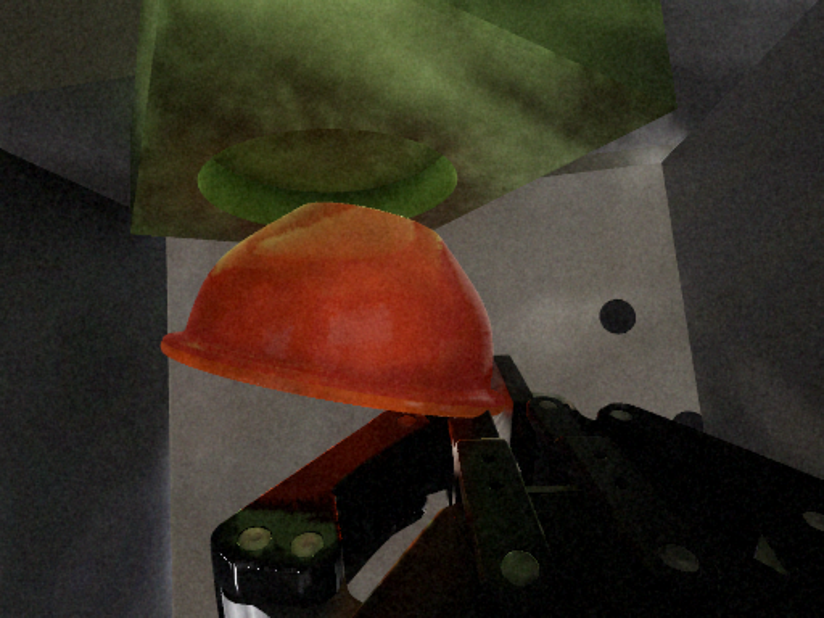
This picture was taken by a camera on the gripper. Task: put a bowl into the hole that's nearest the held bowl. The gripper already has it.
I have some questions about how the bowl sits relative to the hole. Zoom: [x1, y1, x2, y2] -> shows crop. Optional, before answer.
[110, 0, 600, 490]
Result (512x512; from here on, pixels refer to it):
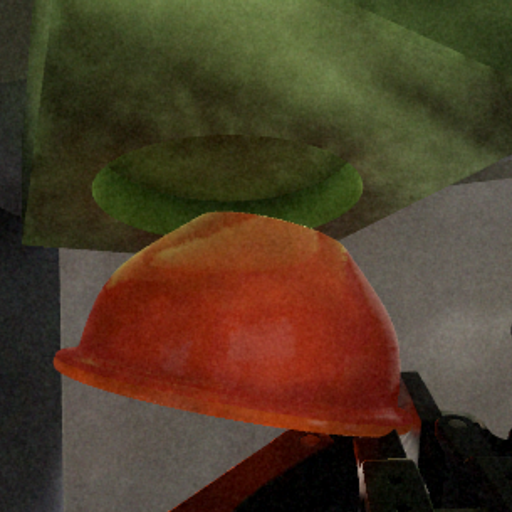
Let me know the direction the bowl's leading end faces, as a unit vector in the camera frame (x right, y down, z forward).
[0.19, -0.98, 0.07]
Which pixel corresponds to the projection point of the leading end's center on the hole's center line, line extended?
(235, 230)
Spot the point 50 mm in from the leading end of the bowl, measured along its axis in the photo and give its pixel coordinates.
(242, 387)
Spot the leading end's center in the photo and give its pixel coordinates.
(273, 237)
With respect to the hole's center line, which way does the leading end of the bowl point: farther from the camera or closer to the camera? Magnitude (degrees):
closer, 5°
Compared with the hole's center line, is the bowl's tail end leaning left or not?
yes
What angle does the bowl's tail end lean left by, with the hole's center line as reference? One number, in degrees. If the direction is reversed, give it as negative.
15
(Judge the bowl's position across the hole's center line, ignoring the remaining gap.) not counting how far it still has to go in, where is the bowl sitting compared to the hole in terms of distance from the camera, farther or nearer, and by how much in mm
farther, 9 mm
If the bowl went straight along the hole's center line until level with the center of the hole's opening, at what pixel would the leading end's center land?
(271, 210)
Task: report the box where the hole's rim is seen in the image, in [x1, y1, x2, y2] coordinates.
[93, 135, 361, 240]
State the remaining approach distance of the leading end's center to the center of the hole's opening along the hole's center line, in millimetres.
9 mm
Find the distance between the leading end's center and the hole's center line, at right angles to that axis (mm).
15 mm
